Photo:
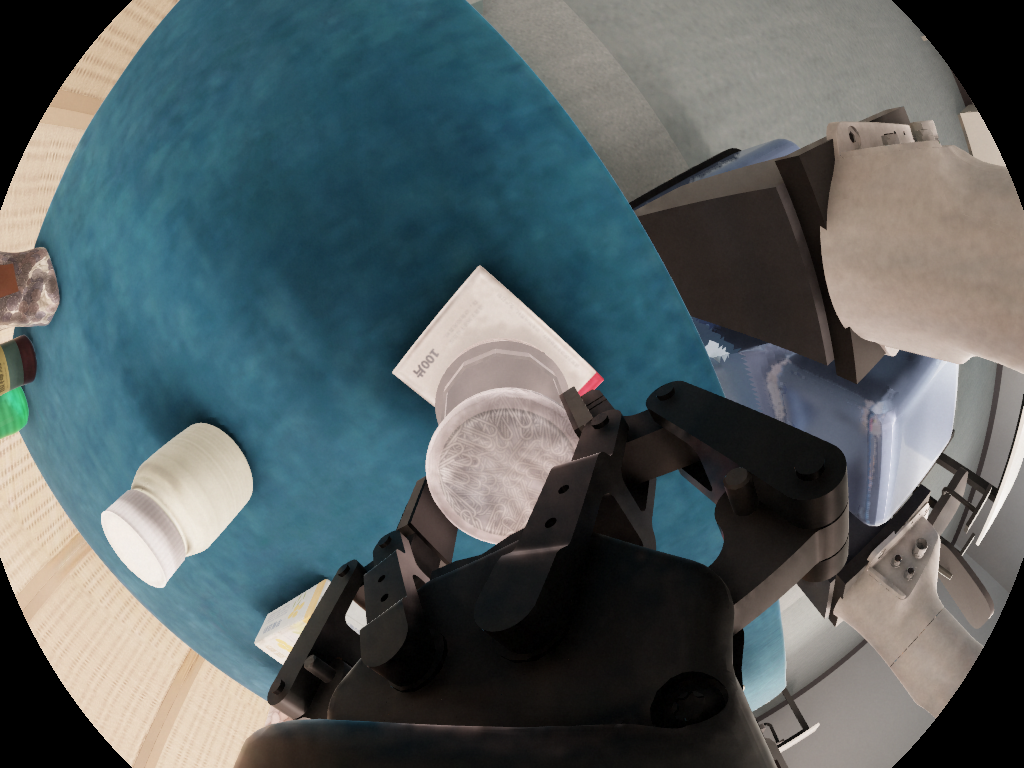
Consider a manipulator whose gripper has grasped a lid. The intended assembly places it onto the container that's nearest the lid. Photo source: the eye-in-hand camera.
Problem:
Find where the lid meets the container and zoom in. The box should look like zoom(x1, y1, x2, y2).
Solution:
zoom(350, 280, 670, 600)
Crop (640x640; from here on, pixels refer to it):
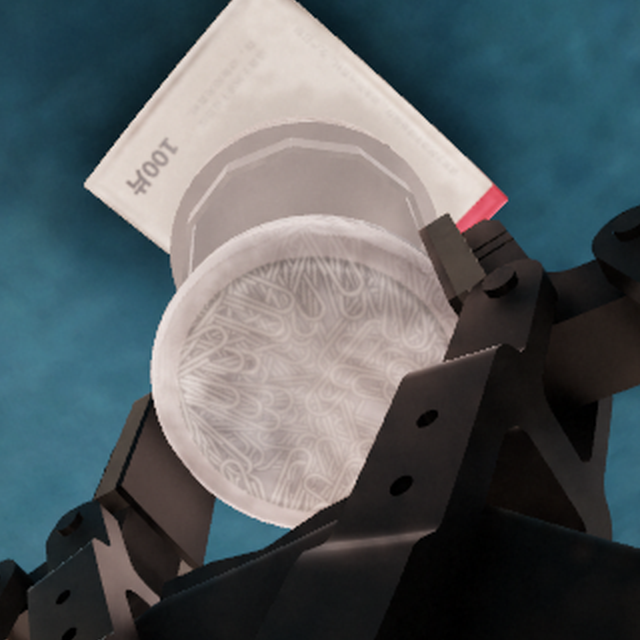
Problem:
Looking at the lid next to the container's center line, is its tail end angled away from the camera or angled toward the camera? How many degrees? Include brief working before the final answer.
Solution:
If it were straight, the lid would be seen about 31° from end-on
It's seen about 23° from end-on
Its tail end leans 31 - 23 = 8° toward the camera, so its leading end points away from the camera
So: 8 degrees toward
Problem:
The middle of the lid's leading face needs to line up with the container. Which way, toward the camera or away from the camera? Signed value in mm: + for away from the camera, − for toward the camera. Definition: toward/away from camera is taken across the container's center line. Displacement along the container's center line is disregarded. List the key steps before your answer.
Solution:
Leading end at x=320, y=373, container at x=308, y=270
Gap along the axis ≈ 24.6 mm
Pushed straight on, it lands at x=312, y=316
Its miss has a component of 45.6 px away from the camera
Scale that way ≈ 4.11 px/mm
Offset = 45.6 / 4.11 = 11.1 mm
So: -11.1
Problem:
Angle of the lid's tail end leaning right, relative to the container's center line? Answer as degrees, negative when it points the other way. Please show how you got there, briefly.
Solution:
Leading end at x=320, y=373
10 mm back along its center line: x=316, y=394
If it were straight, that would be at x=323, y=401
The difference has a component of 5.9 px left
At about 5.53 px/mm, that's 5.9 / 5.53 = 1.1 mm
Its tail end leans asin(1.1 / 10) = 6° that way, so its leading end points right
So: -6
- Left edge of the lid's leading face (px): x=165, y=383
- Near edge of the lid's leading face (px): x=303, y=215
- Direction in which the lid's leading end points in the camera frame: [0.05, -0.18, 0.98]
